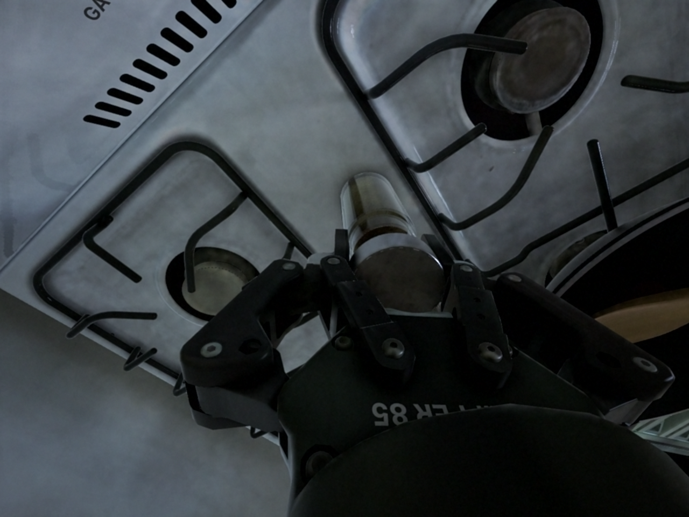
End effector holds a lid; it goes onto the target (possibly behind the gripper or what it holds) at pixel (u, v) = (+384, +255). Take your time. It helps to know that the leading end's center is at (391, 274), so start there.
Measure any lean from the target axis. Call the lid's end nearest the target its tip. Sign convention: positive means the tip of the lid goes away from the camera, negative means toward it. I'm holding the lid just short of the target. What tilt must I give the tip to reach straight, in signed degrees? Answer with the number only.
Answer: -4
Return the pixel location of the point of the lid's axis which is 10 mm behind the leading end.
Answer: (395, 285)
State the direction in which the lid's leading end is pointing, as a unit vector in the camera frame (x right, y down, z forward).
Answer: [-0.03, -0.47, 0.88]
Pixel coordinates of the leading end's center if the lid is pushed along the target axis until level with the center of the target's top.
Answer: (384, 252)
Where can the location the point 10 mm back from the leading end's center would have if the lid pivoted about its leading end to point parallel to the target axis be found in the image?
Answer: (395, 286)
